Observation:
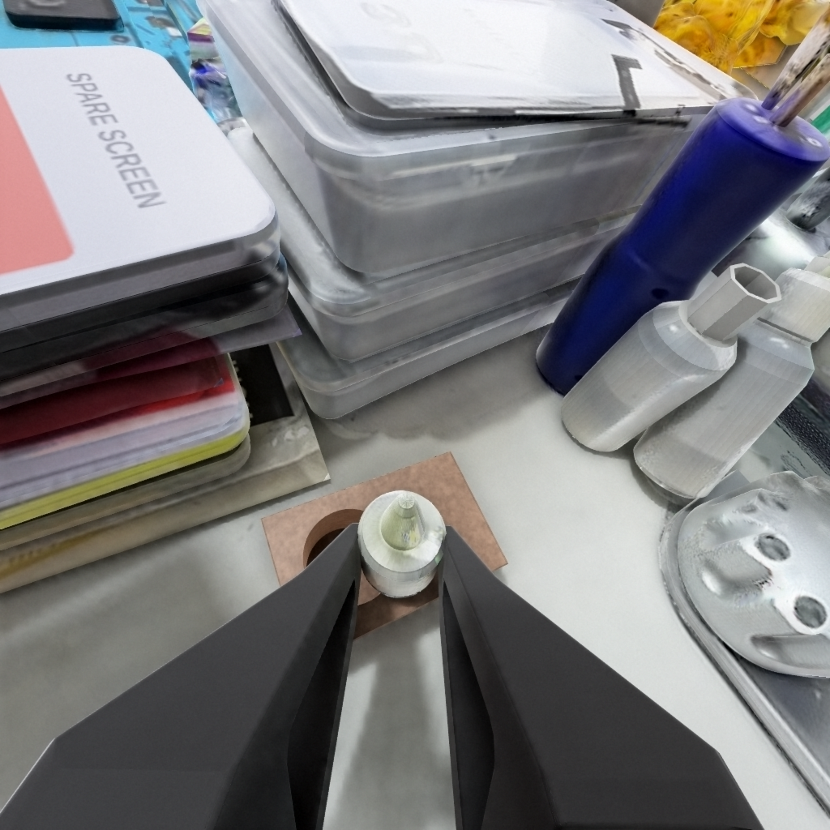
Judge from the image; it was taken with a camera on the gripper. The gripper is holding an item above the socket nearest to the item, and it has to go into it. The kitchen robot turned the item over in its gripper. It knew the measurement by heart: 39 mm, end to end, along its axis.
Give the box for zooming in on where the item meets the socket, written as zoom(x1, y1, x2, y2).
zoom(220, 430, 510, 720)
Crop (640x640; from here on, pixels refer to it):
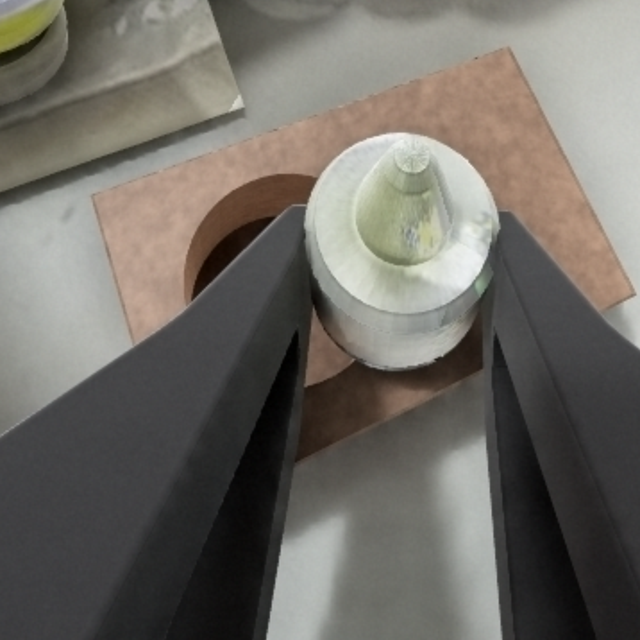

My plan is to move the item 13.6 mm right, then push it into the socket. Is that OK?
Not yet. That move goes the wrong way. Swing the item's top 8° right and 6° toward the bottom of the picture, pivoting on its leading end. Move the item 13.6 mm left. Then slide it straight in.

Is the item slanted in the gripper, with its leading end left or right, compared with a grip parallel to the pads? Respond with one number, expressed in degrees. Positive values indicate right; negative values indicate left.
-1

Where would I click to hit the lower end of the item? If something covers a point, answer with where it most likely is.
(394, 278)

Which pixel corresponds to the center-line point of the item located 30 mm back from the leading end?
(401, 188)

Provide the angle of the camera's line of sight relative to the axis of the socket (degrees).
11°

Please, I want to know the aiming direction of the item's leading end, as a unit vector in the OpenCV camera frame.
[-0.06, 0.59, 0.80]

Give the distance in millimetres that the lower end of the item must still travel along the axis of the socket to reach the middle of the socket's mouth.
Unclear from nearly end-on: about 5 to 19 mm. A look from the side would help.

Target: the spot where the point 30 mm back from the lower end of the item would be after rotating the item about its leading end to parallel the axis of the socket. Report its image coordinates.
(440, 221)

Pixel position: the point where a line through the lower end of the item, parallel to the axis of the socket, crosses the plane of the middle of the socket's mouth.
(386, 289)
